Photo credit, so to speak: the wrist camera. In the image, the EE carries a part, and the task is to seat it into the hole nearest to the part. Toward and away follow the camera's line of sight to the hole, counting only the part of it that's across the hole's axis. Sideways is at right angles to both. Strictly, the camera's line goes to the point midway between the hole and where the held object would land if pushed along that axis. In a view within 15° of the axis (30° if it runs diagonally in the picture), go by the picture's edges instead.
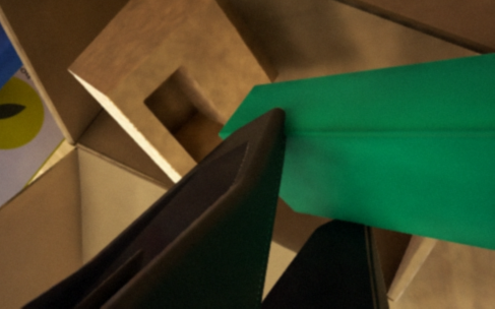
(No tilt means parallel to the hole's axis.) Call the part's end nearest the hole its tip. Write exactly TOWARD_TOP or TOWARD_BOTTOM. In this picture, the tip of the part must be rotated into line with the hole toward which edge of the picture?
TOWARD_TOP
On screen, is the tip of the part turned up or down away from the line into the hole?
down
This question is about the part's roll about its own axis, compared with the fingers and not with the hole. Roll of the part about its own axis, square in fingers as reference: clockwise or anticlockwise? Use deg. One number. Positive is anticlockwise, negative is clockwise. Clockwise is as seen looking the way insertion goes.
+3
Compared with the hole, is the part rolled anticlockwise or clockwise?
anticlockwise
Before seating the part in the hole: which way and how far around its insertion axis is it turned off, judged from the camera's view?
counterclockwise 3°
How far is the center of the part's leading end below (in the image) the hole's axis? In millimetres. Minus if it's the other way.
-2.9
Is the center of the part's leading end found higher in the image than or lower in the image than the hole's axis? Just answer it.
higher
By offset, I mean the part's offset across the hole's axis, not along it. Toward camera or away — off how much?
7.5 mm toward the camera.
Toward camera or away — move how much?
7.5 mm away from the camera.
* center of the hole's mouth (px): (191, 116)
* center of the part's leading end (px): (275, 150)
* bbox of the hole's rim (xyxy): [142, 63, 234, 165]
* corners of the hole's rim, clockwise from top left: (142, 101), (182, 63), (234, 130), (199, 165)
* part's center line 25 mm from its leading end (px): (352, 153)
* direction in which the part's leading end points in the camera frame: [-0.53, -0.02, 0.85]
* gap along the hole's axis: 56.9 mm
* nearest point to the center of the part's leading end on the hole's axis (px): (291, 173)
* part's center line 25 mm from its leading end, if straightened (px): (345, 187)
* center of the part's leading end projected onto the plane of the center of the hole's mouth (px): (177, 98)
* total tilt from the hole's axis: 15°
